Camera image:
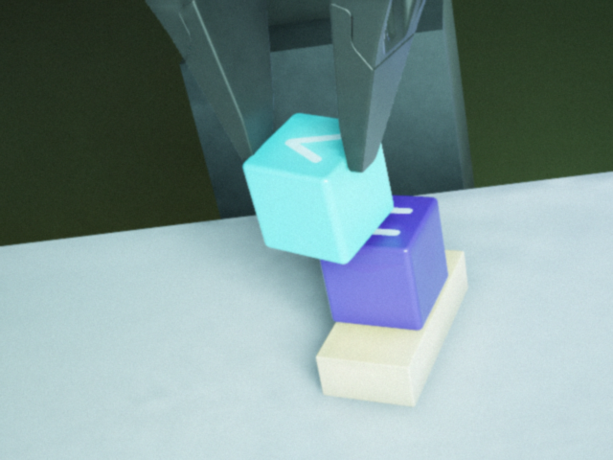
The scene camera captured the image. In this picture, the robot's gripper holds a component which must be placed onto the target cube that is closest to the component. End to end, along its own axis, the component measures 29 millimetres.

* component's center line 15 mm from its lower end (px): (320, 186)
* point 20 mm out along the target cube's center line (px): (366, 160)
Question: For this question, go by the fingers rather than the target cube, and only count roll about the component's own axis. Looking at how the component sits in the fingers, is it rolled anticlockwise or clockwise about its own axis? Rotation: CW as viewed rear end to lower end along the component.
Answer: clockwise
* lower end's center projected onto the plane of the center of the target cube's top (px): (331, 233)
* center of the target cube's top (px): (377, 219)
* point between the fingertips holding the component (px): (315, 161)
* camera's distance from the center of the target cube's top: 32.4 cm
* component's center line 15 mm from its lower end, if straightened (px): (321, 183)
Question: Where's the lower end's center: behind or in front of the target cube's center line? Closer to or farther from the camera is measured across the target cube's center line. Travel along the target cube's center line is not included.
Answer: in front
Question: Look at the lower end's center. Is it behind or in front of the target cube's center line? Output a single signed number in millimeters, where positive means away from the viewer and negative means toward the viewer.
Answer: -3
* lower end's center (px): (330, 227)
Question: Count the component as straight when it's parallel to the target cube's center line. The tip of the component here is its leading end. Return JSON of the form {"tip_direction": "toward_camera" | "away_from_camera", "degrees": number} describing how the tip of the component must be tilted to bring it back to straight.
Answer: {"tip_direction": "toward_camera", "degrees": 4}
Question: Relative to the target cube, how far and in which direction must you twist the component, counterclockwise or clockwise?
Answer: Twist it 11° counterclockwise.
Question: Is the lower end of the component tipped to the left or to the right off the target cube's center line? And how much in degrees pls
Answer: 2 degrees right
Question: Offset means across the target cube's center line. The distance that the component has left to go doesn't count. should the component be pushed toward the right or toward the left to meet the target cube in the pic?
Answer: toward the right
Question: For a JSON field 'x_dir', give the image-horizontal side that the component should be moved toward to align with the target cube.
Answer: right
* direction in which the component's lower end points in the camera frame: [0.21, 0.79, 0.58]
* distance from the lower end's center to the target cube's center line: 14 mm
